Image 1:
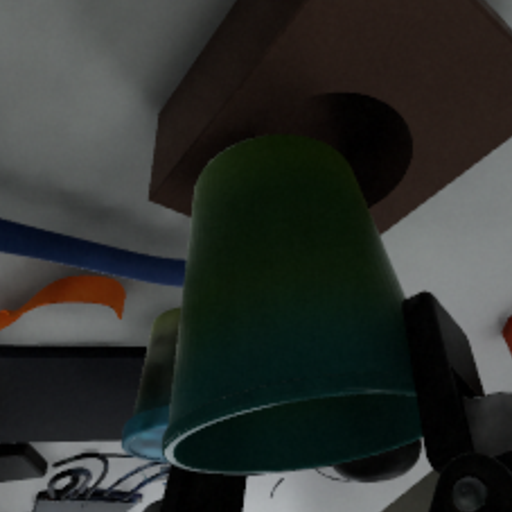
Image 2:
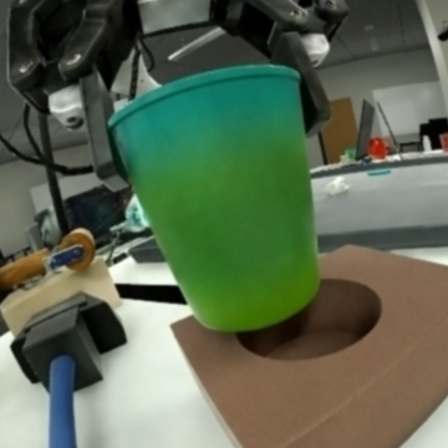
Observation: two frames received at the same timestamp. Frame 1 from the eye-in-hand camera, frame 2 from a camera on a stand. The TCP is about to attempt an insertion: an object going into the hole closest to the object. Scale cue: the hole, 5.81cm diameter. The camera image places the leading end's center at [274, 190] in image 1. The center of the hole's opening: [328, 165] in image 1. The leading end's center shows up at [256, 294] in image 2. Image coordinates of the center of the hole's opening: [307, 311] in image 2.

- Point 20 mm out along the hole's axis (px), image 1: [338, 208]
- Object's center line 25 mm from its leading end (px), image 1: [283, 253]
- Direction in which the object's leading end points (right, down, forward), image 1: [-0.13, -0.78, 0.61]
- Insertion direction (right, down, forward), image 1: [-0.10, -0.74, 0.66]
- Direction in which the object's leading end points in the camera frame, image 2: [0.22, 0.89, 0.39]
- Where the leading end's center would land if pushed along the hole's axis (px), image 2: [261, 313]
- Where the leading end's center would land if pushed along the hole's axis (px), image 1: [272, 171]
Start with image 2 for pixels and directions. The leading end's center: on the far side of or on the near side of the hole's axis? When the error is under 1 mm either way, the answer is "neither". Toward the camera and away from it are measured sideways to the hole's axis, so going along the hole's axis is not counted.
Far side
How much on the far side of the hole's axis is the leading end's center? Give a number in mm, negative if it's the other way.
7.5
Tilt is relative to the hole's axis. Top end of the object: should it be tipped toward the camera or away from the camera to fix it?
away
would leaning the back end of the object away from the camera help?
yes
